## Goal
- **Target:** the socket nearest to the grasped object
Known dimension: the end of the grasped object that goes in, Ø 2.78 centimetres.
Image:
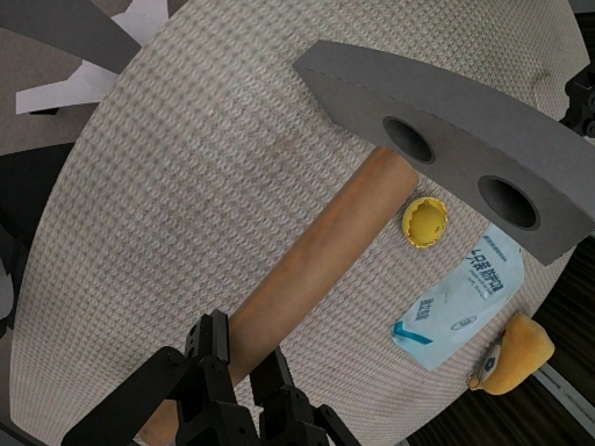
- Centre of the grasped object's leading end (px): [396, 165]
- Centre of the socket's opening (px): [408, 141]
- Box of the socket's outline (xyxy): [386, 119, 431, 161]
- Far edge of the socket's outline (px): [402, 148]
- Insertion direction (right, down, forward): [0.66, -0.74, -0.10]
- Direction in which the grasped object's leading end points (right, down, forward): [0.64, -0.76, -0.06]
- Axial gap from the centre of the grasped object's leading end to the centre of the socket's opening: 14 mm
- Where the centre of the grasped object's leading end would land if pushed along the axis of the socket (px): [412, 146]
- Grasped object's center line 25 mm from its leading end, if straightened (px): [364, 203]

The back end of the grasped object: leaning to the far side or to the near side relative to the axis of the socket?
Near side

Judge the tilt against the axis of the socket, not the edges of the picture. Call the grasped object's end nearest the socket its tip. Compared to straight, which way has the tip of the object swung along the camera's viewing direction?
Away from the camera

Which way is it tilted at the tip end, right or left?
left

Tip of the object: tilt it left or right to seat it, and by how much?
Right by 2°

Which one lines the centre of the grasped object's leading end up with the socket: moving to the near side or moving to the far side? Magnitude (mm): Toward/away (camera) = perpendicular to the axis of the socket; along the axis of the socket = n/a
1 mm to the near side
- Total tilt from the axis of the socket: 3 deg
